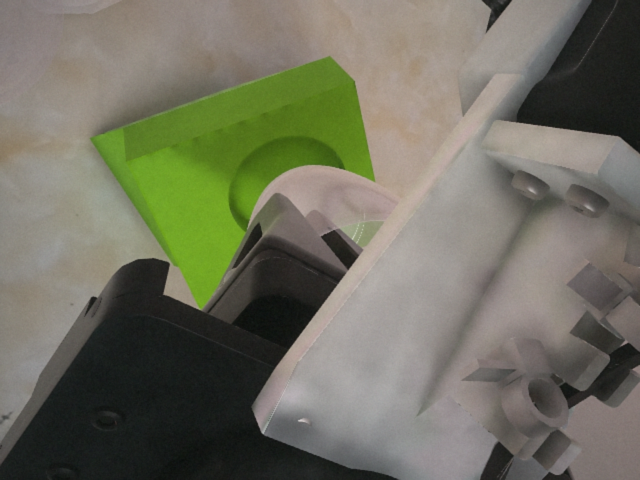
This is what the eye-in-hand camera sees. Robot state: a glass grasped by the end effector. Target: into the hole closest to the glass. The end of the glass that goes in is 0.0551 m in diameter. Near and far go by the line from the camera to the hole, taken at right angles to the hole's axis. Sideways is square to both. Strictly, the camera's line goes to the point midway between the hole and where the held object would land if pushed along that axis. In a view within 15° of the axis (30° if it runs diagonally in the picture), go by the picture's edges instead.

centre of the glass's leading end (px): (308, 218)
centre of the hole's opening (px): (289, 192)
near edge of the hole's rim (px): (263, 143)
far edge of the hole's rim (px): (312, 235)
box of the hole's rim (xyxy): [228, 135, 346, 243]
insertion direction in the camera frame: [-0.29, -0.55, 0.79]
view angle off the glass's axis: 27°
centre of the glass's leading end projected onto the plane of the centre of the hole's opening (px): (290, 183)
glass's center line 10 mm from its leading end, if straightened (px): (315, 230)

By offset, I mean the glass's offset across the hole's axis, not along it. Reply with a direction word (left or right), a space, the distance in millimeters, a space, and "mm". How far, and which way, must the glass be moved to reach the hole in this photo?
left 2 mm

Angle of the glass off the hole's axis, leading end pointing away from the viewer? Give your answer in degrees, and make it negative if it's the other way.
9

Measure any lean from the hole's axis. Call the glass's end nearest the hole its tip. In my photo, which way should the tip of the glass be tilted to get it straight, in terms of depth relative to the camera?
Toward the camera

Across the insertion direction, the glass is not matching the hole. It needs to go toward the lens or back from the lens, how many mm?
Back from the lens, 4 mm.

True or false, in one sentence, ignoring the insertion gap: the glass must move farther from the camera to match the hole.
True, it must move farther from the camera.
